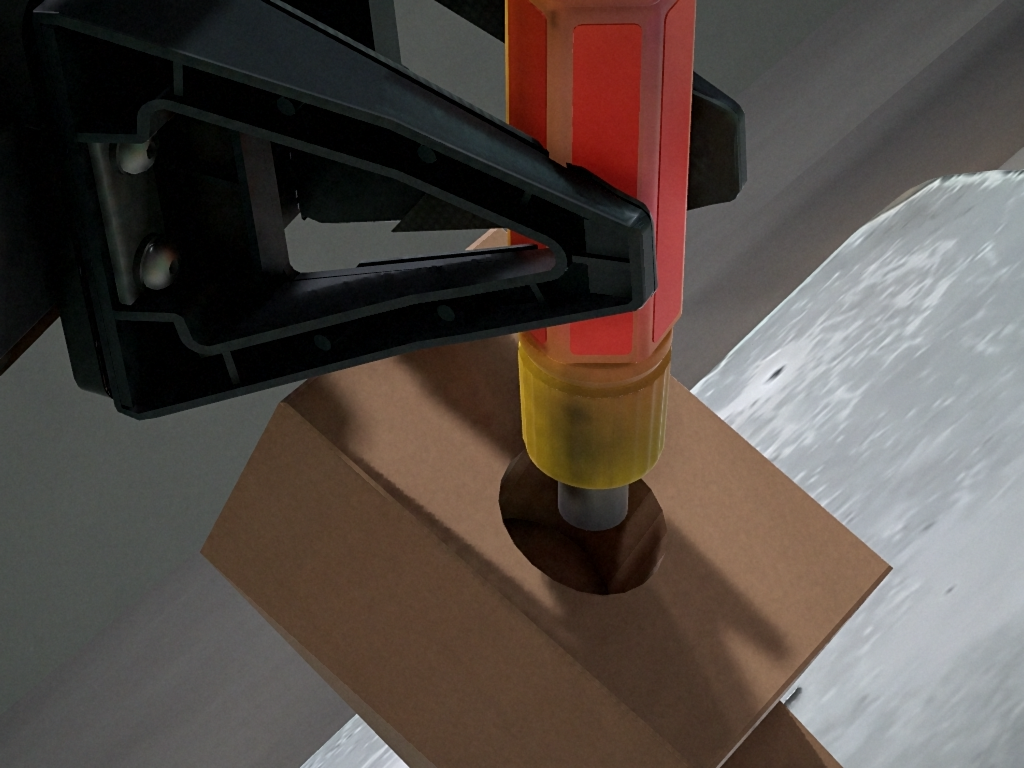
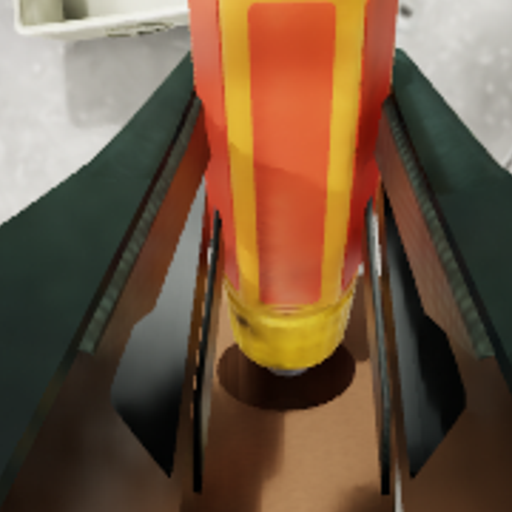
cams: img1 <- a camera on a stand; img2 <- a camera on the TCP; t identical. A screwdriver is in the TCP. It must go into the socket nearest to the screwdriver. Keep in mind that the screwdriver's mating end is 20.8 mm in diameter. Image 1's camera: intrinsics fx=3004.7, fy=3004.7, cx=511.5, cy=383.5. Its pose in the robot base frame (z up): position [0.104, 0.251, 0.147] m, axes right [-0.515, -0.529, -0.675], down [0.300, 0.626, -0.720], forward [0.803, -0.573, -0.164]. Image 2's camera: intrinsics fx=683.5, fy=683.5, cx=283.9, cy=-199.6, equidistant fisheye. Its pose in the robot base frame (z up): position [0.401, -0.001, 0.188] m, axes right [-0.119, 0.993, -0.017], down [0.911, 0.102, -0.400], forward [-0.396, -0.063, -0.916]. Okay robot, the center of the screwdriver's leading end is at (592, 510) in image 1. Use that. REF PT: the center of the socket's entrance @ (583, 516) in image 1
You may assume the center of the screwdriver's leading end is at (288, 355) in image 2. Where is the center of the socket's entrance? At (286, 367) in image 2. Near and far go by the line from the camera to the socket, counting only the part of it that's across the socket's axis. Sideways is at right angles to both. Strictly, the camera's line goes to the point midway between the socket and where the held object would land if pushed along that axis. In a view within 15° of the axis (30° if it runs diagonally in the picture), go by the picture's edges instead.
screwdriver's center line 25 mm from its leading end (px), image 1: (595, 383)
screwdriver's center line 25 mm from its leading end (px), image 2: (288, 294)
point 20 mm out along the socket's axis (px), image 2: (285, 291)
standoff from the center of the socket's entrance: 2.8 mm
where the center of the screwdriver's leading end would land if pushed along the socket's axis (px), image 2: (288, 366)
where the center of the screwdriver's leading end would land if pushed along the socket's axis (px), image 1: (585, 520)
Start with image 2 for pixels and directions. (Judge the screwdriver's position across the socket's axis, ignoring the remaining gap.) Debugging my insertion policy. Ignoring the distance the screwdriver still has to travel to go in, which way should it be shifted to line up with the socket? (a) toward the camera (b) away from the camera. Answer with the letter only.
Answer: a
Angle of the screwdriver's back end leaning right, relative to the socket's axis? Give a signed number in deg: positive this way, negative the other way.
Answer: 0
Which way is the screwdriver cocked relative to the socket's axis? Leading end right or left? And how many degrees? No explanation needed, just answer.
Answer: 0 degrees
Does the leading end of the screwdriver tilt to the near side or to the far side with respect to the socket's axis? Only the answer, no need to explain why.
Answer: far side
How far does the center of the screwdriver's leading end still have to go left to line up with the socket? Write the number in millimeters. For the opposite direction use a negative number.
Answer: 0.4
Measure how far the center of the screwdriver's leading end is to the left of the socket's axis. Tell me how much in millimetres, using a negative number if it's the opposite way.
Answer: -0.4
